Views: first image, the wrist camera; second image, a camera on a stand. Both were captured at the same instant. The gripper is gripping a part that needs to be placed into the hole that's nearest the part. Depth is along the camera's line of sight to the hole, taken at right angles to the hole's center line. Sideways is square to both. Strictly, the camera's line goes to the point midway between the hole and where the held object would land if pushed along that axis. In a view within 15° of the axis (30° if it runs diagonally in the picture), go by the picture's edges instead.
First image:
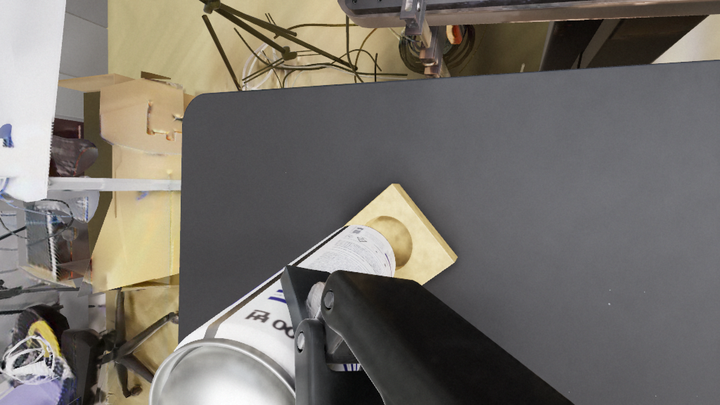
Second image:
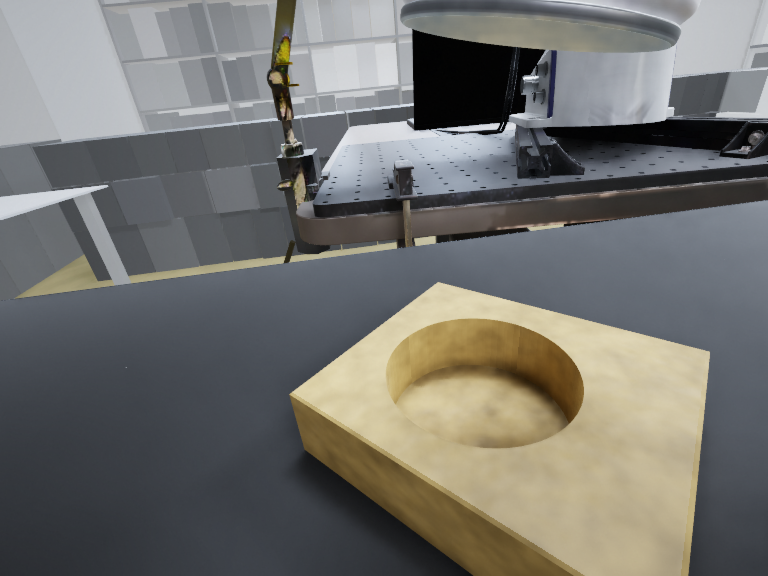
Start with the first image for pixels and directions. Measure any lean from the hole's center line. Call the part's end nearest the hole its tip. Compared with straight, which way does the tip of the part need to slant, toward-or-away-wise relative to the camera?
Toward the camera
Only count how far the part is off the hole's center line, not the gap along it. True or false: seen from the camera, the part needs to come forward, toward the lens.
False
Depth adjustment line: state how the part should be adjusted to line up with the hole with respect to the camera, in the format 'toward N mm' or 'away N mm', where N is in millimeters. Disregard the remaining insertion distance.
away 10.9 mm
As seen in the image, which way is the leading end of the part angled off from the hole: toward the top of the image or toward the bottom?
top
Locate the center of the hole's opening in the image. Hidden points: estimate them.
[384, 243]
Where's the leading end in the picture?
[359, 259]
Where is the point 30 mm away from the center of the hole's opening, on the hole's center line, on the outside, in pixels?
[374, 249]
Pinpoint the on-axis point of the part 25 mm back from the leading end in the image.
[351, 270]
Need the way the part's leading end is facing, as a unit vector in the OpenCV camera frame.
[0.24, -0.13, 0.96]
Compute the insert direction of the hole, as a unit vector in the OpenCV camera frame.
[0.41, -0.05, 0.91]
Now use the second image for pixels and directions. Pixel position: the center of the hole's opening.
[478, 369]
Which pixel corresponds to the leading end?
[526, 37]
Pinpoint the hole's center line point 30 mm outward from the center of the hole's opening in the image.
[481, 288]
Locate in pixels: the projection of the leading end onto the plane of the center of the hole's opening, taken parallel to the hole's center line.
[503, 356]
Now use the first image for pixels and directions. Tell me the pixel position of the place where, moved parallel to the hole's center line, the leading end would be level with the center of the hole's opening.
[394, 241]
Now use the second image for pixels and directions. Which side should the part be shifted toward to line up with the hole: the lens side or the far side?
the lens side
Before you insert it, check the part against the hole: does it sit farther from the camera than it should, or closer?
Farther
